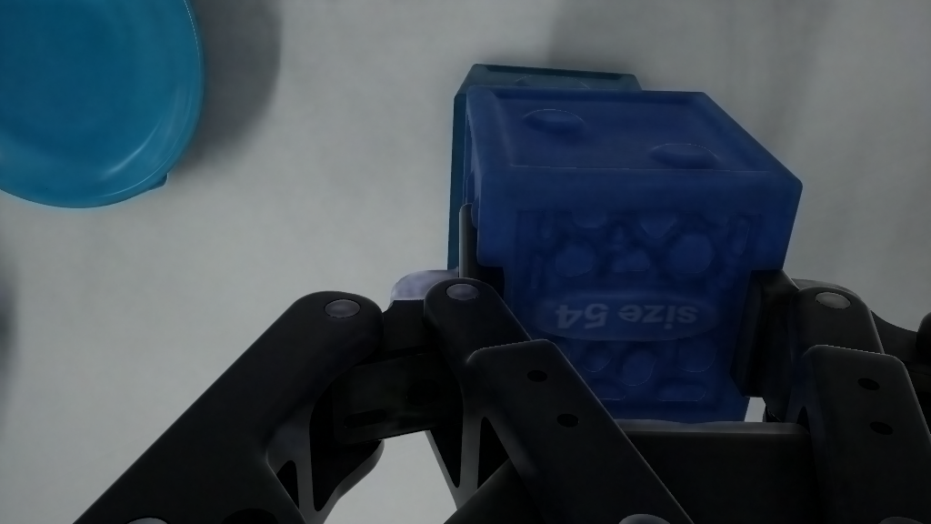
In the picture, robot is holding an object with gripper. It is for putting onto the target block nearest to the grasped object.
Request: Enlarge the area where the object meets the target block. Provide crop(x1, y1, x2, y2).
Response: crop(350, 0, 840, 490)
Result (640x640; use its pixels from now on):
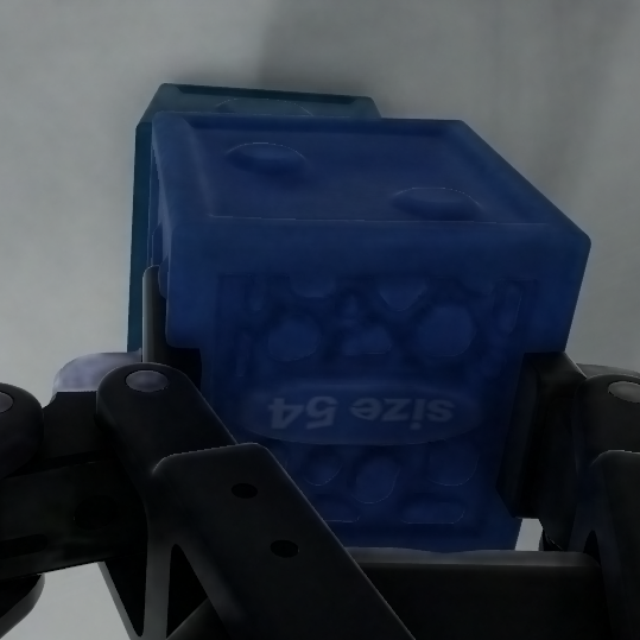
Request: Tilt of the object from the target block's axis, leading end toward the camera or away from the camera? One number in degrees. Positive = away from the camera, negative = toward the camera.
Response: -7
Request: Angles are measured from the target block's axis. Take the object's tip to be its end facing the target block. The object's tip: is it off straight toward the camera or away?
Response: Toward, by 7°.
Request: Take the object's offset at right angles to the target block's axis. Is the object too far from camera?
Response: No
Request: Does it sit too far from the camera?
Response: No.
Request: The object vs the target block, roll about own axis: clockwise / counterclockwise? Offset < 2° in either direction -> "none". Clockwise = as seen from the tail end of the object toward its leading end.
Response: none
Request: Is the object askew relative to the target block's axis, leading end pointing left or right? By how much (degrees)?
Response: 7° left
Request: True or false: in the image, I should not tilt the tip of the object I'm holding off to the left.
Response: True
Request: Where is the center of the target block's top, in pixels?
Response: (254, 257)
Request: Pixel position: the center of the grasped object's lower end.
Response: (294, 258)
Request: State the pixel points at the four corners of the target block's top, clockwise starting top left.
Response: (135, 123), (397, 139), (364, 382), (125, 363)
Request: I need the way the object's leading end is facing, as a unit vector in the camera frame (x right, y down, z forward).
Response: [-0.03, -0.47, 0.88]
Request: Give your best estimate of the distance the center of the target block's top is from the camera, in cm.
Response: 23.1 cm
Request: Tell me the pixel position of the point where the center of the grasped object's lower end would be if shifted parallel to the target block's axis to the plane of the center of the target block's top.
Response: (288, 206)
